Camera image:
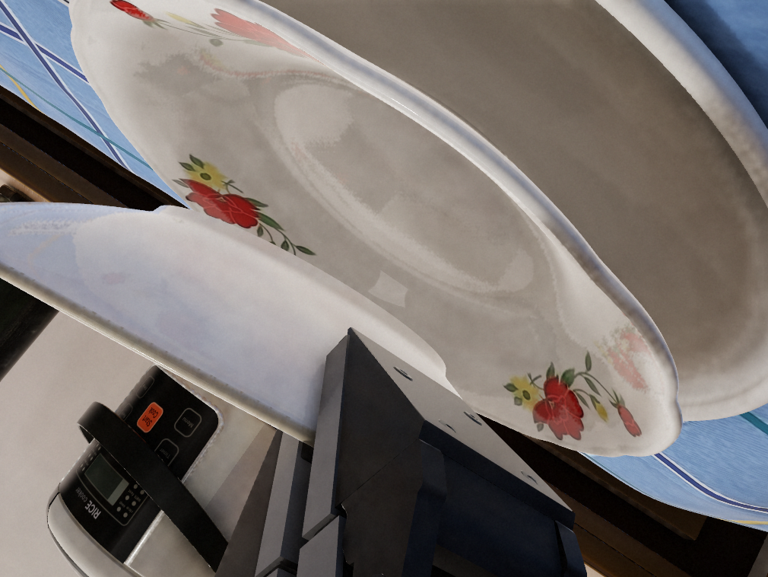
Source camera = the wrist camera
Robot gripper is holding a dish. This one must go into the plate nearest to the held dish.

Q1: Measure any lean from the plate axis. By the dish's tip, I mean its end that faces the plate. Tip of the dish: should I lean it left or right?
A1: Right.

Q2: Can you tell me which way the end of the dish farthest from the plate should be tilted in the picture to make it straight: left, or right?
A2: Left

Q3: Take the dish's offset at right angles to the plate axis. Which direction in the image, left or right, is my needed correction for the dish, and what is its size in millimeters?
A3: Right, 7 mm

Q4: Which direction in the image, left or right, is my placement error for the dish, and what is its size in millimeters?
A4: Left, 7 mm

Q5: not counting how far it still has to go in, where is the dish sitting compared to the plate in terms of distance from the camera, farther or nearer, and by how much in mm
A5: farther, 16 mm
